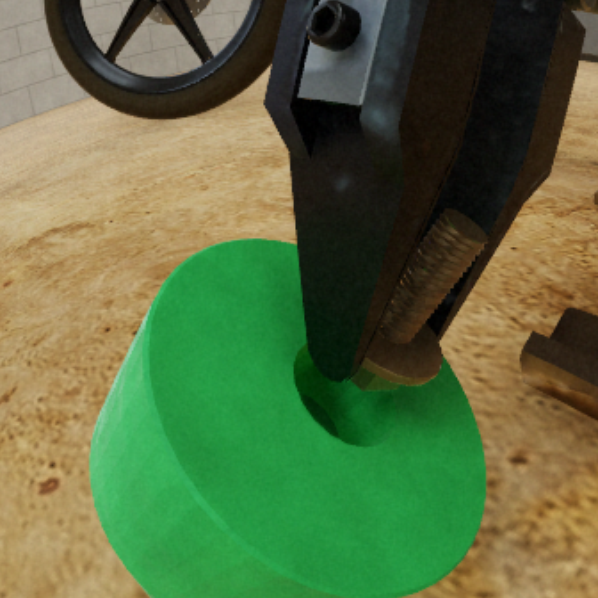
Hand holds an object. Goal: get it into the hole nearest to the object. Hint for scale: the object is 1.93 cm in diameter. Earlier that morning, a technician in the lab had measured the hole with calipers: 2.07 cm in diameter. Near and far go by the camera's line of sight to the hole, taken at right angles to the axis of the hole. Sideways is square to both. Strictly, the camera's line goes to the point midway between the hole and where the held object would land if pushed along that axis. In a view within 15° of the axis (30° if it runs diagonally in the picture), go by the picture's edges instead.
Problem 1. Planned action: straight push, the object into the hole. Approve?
No. Tilt the object's rear end 8.9 degrees down in the image, pivoting on its leading end. Move the object 2 mm down in the image and 1 mm away from the camera. Then push it straight in.
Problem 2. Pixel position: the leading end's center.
(363, 362)
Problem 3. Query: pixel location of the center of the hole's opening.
(347, 390)
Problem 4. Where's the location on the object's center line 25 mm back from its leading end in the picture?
(455, 240)
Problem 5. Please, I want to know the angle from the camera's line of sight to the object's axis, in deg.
53.7 degrees
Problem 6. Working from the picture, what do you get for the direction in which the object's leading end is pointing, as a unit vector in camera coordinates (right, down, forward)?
[-0.48, 0.65, 0.59]
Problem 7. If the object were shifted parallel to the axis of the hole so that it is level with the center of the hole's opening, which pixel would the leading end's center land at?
(339, 384)
